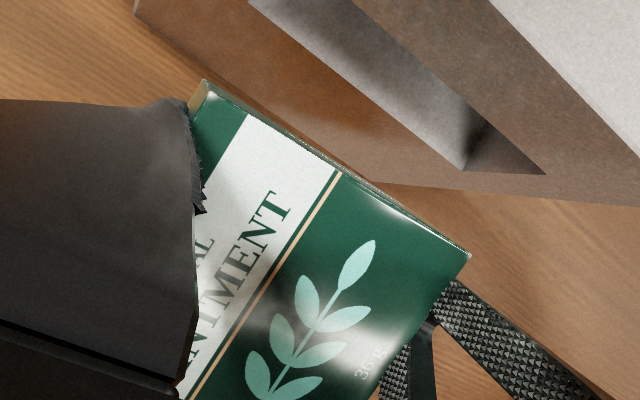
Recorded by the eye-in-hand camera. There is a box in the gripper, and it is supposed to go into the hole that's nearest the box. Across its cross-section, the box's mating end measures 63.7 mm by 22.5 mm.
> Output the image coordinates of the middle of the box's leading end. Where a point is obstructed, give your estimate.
(343, 165)

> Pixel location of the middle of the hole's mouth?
(399, 89)

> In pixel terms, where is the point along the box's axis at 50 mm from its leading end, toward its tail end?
(219, 358)

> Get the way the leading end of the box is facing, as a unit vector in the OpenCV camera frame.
[0.54, -0.83, -0.12]

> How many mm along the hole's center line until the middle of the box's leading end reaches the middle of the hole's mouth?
20 mm

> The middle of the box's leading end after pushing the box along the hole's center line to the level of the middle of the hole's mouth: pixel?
(388, 83)

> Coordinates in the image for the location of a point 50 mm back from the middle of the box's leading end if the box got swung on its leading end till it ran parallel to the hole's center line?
(220, 389)

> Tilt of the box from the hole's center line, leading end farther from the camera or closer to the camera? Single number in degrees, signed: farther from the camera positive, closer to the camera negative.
-15

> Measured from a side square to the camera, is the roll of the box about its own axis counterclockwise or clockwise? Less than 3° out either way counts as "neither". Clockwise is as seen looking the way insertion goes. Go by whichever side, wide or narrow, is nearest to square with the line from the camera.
Clockwise

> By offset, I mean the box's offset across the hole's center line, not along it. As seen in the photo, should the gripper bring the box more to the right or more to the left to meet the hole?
It should bring it more to the right.

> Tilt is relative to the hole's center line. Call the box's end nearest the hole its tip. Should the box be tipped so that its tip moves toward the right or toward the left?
Its tip should move toward the left.

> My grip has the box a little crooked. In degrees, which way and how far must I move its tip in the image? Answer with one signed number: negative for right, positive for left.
4°
